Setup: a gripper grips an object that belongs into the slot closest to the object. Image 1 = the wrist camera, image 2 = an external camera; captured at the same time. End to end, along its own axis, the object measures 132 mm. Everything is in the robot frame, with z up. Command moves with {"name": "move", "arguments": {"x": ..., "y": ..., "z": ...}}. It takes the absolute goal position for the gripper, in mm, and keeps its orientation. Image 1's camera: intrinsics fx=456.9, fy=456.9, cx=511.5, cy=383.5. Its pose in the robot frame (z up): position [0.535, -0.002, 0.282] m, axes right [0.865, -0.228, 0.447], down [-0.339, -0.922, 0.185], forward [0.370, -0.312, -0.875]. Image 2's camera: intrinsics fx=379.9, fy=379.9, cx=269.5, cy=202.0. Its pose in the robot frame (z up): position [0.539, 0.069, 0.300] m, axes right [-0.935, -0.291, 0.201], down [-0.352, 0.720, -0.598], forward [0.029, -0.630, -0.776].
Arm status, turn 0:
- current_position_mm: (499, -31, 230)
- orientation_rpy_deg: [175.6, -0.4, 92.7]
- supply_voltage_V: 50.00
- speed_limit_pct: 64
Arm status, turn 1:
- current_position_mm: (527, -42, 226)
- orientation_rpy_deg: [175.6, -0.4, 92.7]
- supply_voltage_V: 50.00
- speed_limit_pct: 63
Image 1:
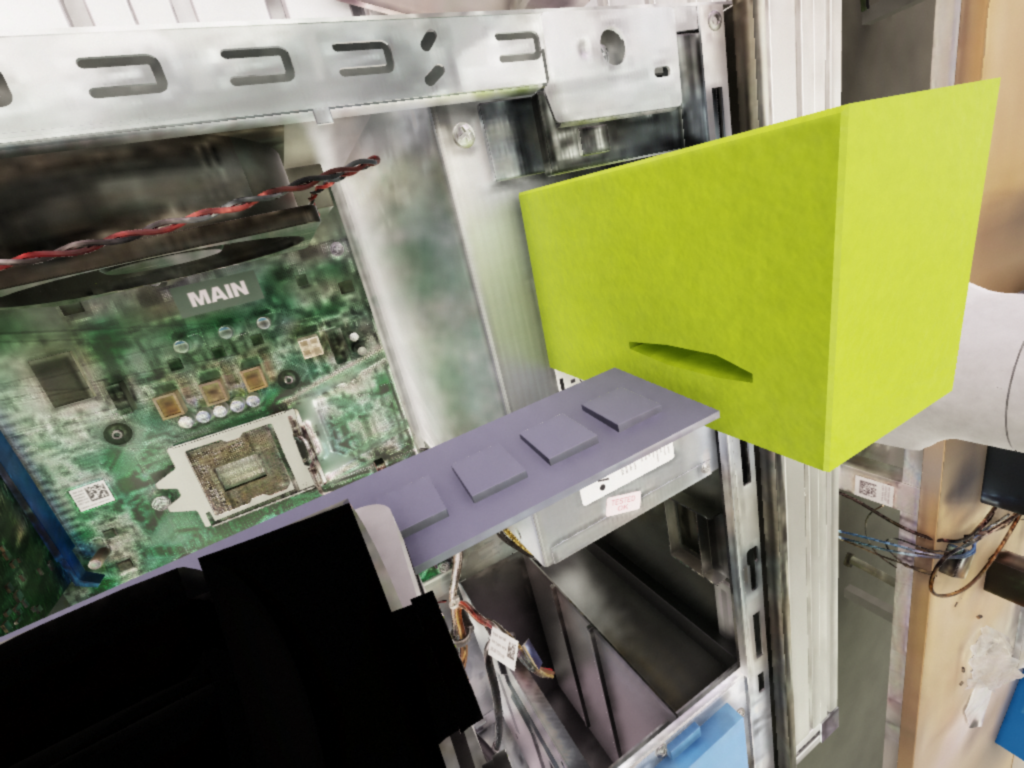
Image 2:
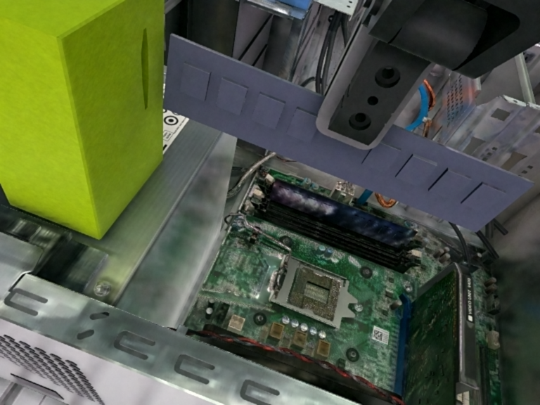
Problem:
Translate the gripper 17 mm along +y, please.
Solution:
{"name": "move", "arguments": {"x": 527, "y": -25, "z": 226}}
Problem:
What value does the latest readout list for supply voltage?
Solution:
50.00 V
